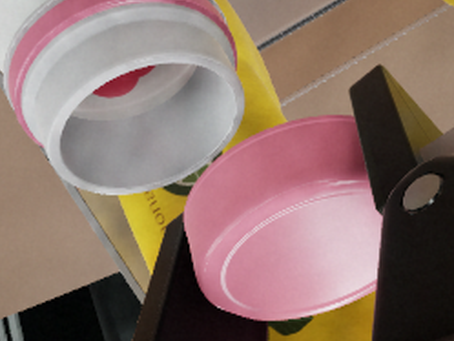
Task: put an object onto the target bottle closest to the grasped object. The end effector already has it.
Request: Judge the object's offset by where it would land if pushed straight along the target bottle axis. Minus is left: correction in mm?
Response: -17.3 mm

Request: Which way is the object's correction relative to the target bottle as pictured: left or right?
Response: Left

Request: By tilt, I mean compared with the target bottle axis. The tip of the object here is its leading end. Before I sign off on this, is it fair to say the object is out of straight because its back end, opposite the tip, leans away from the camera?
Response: No

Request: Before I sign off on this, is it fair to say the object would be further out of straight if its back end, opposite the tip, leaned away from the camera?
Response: No

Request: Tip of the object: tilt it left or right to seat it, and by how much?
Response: Left by 9°

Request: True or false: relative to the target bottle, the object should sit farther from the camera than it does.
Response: False
